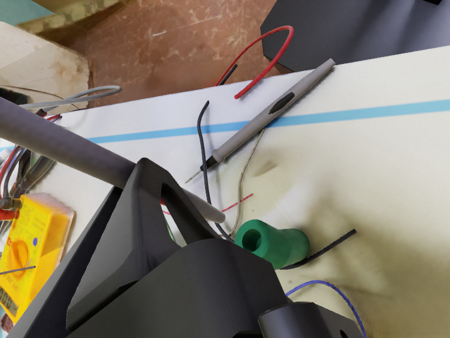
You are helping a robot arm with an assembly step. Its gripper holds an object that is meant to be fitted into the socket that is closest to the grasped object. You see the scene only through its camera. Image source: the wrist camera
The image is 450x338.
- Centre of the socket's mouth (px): x=251, y=240
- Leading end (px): x=221, y=218
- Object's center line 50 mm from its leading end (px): x=152, y=186
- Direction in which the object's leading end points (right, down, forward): [0.56, 0.37, 0.74]
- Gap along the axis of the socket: 35.1 mm
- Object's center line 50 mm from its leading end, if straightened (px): x=147, y=184
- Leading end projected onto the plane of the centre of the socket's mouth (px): x=257, y=234
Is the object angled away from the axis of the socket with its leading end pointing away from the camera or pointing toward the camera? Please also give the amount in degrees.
Away, 4 degrees
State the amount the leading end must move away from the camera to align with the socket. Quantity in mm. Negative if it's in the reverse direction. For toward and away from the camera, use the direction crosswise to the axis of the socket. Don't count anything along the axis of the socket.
2.4
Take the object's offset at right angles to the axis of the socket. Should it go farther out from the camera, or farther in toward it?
Farther out from the camera, 2.4 mm.
